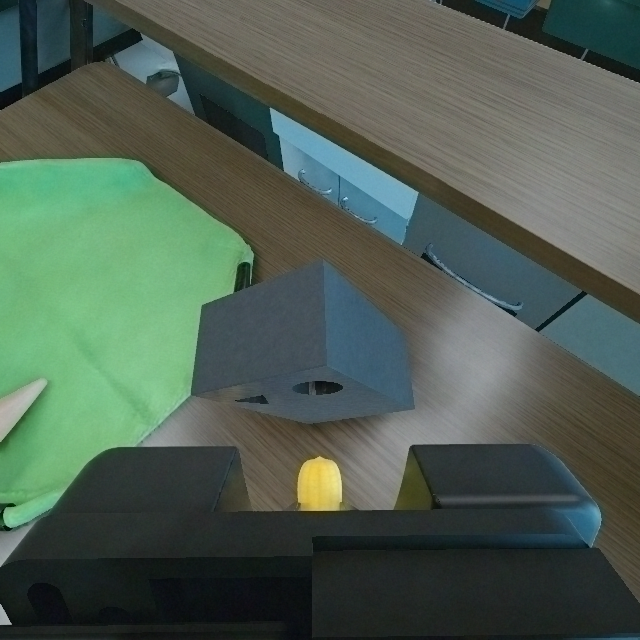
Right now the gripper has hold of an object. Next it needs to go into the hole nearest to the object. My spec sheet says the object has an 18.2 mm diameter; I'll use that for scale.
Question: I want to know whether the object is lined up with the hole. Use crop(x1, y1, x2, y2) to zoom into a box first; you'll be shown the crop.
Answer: crop(240, 380, 420, 560)
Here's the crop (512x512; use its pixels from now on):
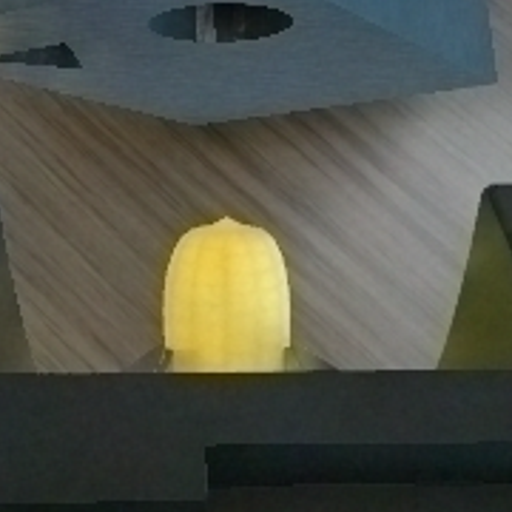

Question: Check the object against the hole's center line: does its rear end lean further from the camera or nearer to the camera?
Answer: Further

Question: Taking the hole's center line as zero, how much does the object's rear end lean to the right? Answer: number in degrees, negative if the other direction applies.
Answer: -0.8

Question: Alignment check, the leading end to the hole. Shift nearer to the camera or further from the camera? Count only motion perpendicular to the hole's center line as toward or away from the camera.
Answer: Nearer

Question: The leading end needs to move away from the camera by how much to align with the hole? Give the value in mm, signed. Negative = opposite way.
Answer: -2.8

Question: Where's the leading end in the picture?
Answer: (225, 216)

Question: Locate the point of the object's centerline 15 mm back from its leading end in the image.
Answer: (226, 327)

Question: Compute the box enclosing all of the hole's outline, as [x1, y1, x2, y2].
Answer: [147, 3, 292, 42]

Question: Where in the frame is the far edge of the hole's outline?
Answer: (220, 42)

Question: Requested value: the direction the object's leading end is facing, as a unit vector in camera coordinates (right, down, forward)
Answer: [-0.01, -0.97, 0.23]

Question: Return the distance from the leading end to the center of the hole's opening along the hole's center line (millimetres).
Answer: 28.0

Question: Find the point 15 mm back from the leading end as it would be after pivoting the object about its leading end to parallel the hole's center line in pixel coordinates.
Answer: (228, 330)

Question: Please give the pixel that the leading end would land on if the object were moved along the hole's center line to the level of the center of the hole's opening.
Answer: (221, 28)
